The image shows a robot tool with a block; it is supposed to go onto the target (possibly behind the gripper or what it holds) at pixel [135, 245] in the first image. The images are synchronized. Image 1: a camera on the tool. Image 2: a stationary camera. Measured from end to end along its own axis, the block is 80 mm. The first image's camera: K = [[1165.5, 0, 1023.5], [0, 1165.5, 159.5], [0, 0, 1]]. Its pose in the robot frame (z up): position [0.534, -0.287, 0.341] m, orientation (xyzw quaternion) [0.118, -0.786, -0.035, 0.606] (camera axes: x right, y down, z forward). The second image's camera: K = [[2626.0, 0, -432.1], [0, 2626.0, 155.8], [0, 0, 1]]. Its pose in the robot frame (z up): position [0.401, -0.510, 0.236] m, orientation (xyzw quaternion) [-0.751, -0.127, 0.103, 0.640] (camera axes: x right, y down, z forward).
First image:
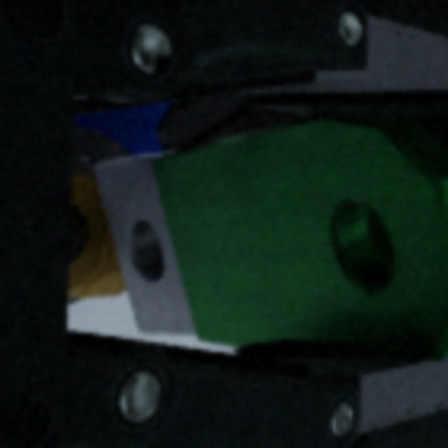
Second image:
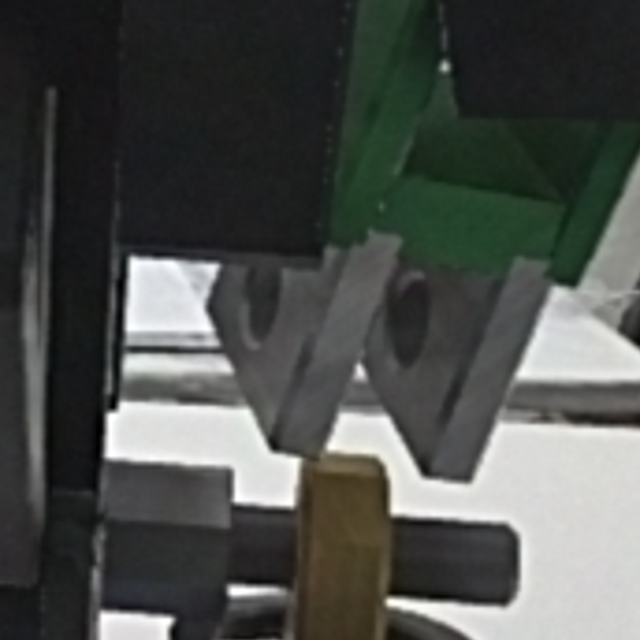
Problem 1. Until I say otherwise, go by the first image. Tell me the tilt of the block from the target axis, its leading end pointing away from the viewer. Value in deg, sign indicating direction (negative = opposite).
18
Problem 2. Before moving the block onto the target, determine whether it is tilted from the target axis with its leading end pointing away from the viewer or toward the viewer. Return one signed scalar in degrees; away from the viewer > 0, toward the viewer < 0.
18
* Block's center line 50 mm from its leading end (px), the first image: [385, 224]
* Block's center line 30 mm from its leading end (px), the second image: [439, 110]
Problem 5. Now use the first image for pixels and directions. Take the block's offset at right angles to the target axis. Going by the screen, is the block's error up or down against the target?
The error is up on the screen.
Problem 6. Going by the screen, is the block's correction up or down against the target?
The correction is down on the screen.
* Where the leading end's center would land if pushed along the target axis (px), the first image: [151, 223]
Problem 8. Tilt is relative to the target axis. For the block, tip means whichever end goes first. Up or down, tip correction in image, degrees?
Up 9°
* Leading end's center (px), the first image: [186, 233]
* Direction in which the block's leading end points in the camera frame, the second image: [-0.19, 0.88, 0.43]
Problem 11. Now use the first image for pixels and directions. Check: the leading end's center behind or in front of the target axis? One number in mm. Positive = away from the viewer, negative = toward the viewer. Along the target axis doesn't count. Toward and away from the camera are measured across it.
0.8
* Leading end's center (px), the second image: [331, 397]
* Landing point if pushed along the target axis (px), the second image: [326, 471]
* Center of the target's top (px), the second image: [345, 462]
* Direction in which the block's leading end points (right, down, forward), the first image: [-0.87, 0.06, 0.49]
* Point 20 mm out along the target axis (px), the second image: [357, 254]
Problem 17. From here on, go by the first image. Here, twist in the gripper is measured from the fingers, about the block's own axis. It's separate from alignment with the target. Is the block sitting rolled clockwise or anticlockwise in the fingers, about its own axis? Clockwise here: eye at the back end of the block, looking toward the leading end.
Anticlockwise
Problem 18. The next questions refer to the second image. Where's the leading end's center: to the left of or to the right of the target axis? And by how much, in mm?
Left, 1.6 mm
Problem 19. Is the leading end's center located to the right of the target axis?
No
